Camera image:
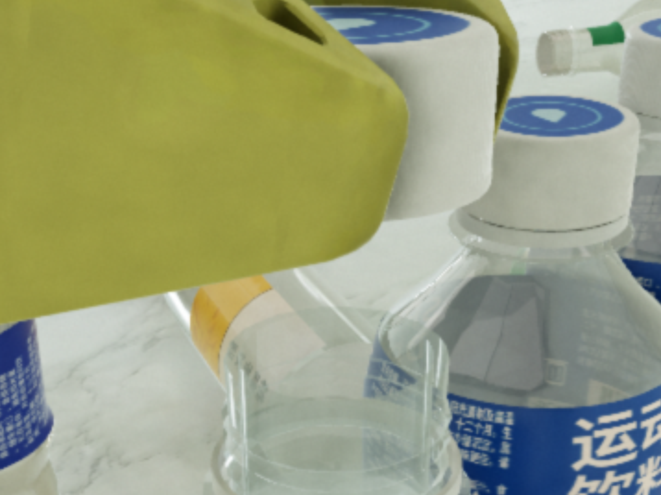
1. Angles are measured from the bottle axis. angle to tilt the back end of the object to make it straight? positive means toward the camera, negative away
+4°

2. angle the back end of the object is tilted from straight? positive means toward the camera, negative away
-4°

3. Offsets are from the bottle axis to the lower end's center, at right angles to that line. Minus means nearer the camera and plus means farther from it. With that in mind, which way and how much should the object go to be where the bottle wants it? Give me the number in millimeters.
+5.1 mm
